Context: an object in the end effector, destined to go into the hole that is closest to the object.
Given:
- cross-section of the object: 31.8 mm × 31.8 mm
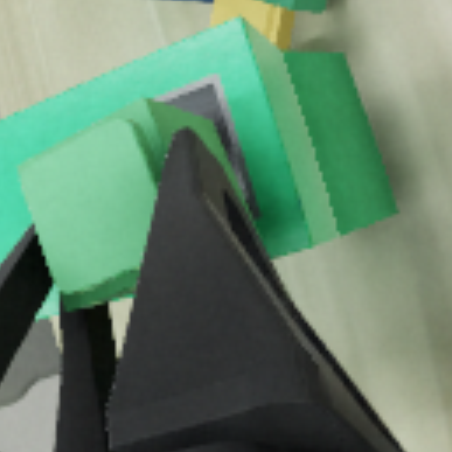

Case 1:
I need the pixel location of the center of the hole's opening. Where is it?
(172, 167)

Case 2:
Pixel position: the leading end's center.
(180, 206)

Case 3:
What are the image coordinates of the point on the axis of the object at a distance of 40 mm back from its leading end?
(99, 207)

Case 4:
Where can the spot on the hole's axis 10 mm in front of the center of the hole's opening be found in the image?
(155, 165)

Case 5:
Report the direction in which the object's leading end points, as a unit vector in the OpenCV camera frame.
[0.46, 0.08, 0.88]

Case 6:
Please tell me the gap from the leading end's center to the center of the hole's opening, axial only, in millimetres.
2 mm

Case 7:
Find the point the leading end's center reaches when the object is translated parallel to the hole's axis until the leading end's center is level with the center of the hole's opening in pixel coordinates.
(182, 206)

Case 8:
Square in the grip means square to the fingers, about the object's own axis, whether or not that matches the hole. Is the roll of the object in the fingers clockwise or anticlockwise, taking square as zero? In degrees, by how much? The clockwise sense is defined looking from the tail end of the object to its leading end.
0°

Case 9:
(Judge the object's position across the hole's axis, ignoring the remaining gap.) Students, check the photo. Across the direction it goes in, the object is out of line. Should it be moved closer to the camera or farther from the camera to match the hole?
Farther

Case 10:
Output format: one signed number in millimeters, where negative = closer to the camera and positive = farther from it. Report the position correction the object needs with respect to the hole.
3

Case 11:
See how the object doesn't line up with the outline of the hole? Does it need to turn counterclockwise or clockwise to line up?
clockwise

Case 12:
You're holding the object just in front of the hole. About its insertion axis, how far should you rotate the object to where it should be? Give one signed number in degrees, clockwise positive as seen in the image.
+7°
